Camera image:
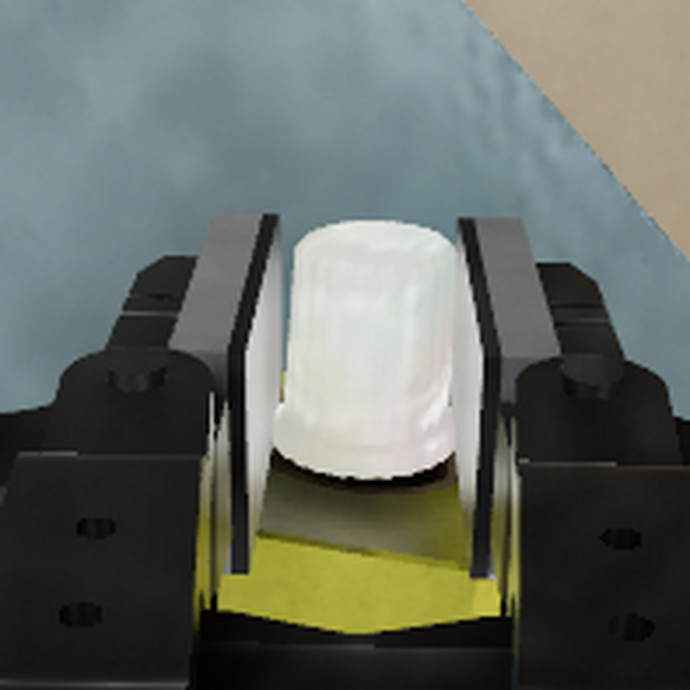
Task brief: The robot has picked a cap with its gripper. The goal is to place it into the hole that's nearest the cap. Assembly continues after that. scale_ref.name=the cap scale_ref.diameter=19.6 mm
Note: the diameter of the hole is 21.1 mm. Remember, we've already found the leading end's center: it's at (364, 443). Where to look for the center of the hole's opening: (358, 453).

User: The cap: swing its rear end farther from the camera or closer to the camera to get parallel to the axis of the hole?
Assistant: Farther
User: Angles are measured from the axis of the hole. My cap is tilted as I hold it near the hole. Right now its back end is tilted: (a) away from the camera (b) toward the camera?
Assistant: b
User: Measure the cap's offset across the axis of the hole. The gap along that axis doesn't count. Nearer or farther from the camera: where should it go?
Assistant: farther
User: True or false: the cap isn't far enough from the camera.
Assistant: True
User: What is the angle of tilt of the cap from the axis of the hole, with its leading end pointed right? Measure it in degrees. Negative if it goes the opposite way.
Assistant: +5
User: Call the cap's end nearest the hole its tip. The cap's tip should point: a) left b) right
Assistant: a
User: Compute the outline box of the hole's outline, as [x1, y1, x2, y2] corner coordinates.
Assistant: [263, 421, 454, 488]
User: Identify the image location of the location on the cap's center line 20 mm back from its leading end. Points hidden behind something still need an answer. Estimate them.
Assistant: (369, 263)
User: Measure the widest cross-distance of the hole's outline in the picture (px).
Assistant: 192 px
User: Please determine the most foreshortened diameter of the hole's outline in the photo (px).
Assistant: 64 px
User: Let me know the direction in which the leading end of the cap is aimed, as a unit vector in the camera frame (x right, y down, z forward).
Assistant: [-0.02, 0.98, 0.19]
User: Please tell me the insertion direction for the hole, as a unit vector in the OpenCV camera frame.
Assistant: [-0.12, 0.99, 0.12]
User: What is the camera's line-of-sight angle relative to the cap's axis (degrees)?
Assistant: 66°
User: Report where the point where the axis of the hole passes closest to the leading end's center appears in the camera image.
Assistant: (363, 420)
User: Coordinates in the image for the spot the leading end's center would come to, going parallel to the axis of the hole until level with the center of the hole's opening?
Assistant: (359, 477)
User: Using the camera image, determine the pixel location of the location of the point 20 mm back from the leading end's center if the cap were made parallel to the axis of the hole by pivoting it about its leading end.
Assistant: (388, 261)
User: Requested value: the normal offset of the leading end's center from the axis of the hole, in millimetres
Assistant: 8 mm
